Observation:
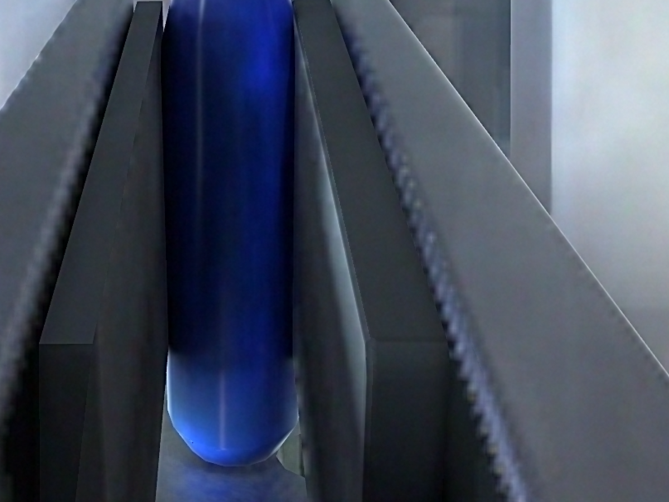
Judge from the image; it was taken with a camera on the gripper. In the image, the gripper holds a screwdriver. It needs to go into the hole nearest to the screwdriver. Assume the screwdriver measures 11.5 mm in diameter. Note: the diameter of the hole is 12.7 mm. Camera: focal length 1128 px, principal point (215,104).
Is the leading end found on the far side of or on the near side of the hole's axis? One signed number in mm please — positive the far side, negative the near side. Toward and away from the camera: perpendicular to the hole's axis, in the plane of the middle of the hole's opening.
0.0

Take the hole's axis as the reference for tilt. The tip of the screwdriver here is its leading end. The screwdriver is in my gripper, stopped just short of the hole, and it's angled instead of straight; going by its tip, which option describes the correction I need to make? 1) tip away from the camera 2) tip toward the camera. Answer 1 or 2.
2

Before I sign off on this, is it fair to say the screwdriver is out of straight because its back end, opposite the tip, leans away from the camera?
No

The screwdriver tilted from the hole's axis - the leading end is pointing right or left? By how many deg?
1° left

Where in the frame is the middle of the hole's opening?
(349,454)

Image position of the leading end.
(234,438)

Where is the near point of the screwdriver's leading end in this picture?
(231,473)

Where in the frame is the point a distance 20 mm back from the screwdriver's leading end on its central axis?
(233,227)

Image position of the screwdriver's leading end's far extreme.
(237,407)

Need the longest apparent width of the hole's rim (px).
147

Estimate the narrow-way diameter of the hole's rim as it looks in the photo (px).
56

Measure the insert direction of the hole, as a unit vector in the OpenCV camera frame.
[0.02, 1.00, 0.08]

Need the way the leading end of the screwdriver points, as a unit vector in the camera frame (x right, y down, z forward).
[0.01, 0.95, 0.31]

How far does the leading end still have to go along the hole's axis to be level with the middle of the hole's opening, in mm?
1.3 mm

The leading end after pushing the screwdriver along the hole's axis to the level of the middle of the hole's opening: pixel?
(234,453)
